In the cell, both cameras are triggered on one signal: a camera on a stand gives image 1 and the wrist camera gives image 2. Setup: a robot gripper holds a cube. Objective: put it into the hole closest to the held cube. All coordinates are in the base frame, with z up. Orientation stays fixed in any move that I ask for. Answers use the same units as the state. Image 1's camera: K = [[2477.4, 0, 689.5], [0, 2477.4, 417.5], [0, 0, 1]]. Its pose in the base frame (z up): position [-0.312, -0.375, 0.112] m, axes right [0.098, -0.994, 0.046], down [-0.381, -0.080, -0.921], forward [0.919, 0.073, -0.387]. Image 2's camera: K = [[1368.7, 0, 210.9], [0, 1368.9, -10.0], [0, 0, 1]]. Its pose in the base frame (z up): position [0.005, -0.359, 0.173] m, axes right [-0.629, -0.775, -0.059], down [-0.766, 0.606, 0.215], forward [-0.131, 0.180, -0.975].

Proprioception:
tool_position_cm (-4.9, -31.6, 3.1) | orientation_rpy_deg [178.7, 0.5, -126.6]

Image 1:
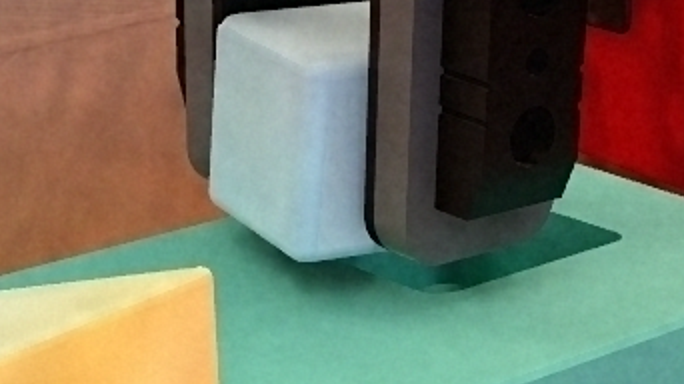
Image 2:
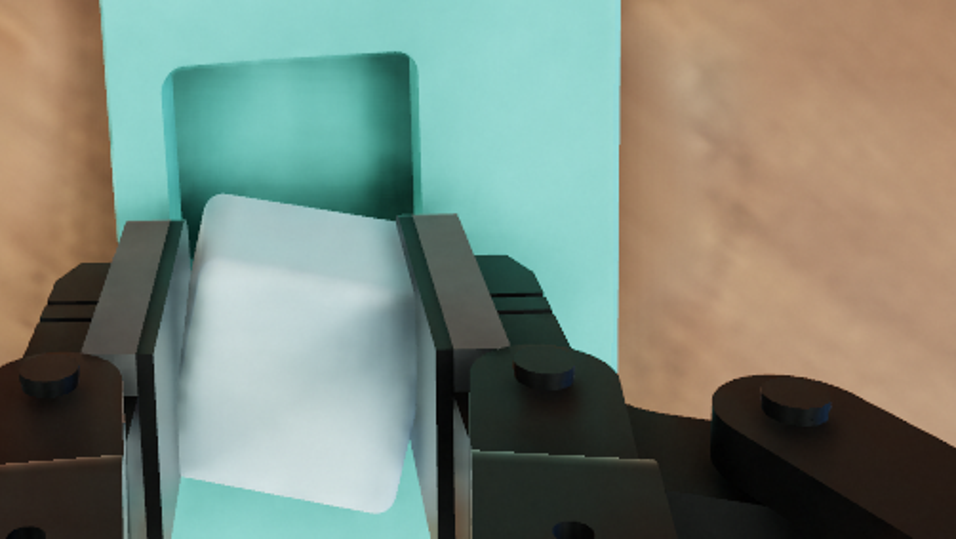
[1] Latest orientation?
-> [178.7, 0.5, -126.6]
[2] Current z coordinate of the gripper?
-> 3.1
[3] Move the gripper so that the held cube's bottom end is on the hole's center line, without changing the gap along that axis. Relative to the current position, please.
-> (1.0, -0.8, 0.0)
